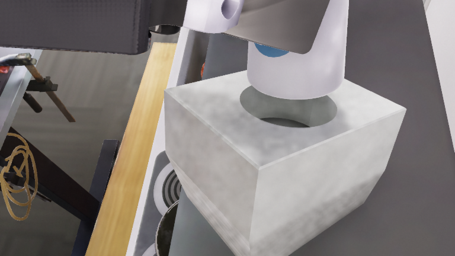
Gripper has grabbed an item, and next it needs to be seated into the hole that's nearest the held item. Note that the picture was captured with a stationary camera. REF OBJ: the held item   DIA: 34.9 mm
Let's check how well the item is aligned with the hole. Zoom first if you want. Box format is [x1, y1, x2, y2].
[210, 10, 380, 180]
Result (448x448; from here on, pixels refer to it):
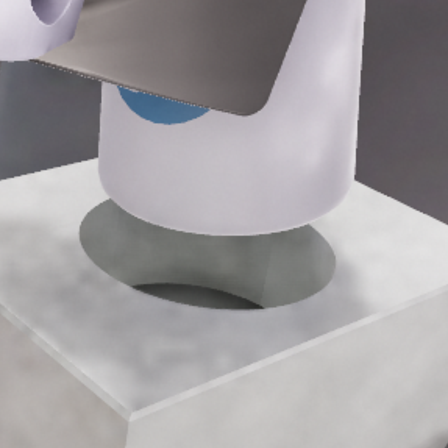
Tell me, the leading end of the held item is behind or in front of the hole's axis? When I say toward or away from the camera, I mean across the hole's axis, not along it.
Behind
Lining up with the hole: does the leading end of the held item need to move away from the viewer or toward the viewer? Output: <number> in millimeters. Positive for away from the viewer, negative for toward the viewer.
-5.3
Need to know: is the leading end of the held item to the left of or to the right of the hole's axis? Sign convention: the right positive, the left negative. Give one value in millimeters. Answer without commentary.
+0.9
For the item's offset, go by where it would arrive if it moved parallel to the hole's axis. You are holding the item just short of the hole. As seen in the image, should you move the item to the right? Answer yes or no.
No
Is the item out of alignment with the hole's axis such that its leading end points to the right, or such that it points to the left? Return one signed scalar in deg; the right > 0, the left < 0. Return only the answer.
+6
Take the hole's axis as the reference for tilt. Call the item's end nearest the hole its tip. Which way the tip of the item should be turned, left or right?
It should be turned to the left.
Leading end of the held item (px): (222, 186)
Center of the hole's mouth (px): (206, 242)
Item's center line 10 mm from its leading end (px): (226, 118)
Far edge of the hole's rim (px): (215, 190)
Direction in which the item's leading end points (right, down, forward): [0.04, 0.86, 0.51]
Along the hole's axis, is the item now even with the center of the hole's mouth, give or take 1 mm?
No
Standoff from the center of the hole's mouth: 6.3 mm
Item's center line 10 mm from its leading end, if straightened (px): (234, 119)
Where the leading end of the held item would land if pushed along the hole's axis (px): (215, 226)
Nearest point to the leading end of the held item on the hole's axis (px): (213, 201)
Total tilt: 6°
